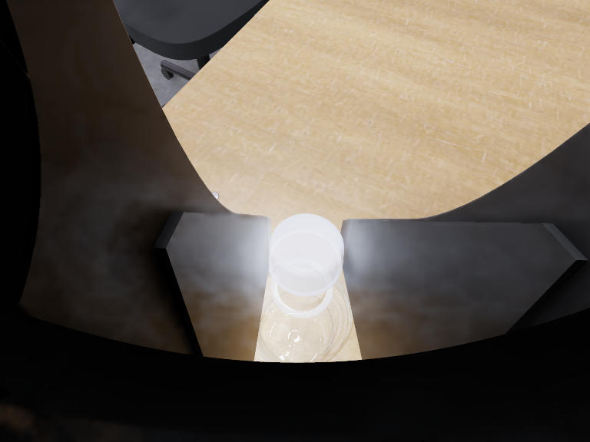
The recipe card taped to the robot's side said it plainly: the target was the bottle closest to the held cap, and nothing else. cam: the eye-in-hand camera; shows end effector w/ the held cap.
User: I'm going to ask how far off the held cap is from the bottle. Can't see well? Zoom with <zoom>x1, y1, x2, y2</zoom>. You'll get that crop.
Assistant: <zoom>210, 220, 360, 370</zoom>
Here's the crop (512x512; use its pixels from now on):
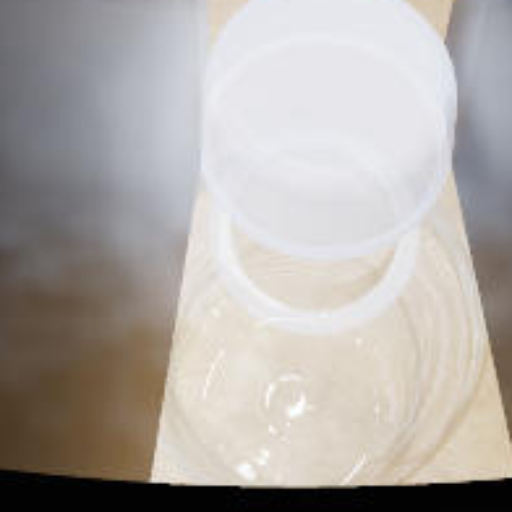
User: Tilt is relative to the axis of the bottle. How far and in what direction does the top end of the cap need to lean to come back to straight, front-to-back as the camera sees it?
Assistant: 6° toward the camera
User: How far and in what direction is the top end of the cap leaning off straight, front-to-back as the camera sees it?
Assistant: 6° away from the camera
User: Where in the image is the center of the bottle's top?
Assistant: (314, 224)
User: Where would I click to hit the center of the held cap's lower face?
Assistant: (323, 138)
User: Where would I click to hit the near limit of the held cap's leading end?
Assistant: (305, 259)
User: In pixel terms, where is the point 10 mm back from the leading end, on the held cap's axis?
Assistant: (329, 93)
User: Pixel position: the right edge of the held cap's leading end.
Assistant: (449, 157)
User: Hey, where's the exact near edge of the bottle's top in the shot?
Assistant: (299, 334)
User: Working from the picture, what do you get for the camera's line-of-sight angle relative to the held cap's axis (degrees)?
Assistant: 27°
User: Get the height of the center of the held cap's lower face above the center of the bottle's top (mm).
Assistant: 34.0 mm
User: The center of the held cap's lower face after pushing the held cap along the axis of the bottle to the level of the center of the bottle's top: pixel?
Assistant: (311, 227)
